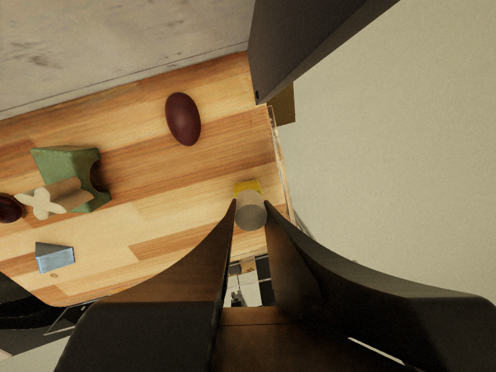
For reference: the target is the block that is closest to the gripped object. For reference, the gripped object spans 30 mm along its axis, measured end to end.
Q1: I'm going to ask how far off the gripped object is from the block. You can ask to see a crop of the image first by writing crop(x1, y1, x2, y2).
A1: crop(210, 160, 310, 260)
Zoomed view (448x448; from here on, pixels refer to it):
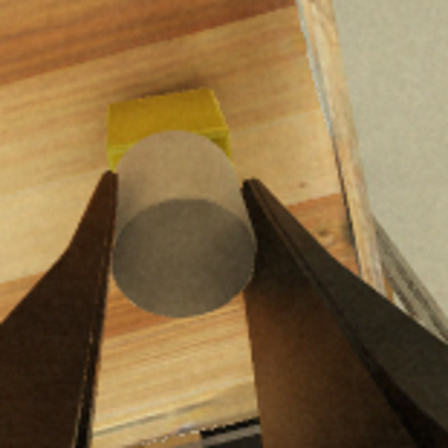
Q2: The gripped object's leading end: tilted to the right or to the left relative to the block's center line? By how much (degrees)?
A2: 1° right
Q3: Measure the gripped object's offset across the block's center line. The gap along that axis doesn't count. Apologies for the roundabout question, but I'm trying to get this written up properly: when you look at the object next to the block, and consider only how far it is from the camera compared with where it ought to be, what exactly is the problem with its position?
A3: It's too close to the camera
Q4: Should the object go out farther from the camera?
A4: Yes
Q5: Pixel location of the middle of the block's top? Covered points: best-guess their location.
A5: (175, 191)
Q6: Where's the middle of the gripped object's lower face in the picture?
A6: (173, 185)
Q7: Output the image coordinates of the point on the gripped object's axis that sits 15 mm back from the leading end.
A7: (178, 219)
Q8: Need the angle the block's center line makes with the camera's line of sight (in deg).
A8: 30
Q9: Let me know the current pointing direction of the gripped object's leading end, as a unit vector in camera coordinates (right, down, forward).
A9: [-0.06, -0.39, 0.92]
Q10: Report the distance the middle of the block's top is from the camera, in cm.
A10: 15.6 cm
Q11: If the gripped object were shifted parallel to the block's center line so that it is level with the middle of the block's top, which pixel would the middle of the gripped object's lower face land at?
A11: (172, 180)
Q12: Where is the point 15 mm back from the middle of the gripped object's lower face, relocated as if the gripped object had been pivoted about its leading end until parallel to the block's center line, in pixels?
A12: (179, 218)
